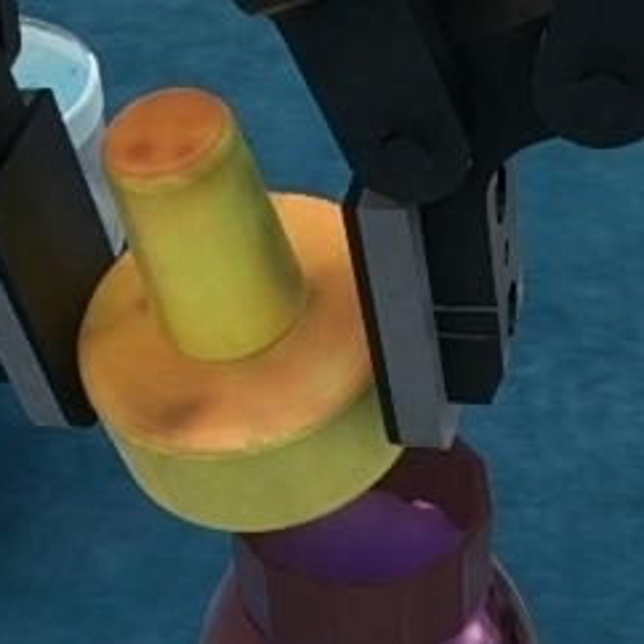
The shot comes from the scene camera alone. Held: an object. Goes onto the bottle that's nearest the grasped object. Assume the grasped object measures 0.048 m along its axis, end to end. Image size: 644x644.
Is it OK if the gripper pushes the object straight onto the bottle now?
Not yet. Swing the object's rear end 10° right and 11° away from the camera, pivoting on its lower end. Shift the object 11 mm right and 7 mm towards the camera. Then slide it straight on.
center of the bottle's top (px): (358, 491)
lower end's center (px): (272, 404)
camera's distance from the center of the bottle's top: 18.5 cm
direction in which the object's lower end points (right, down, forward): [0.22, 0.54, 0.81]
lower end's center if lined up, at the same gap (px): (356, 435)
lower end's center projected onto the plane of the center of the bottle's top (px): (277, 459)
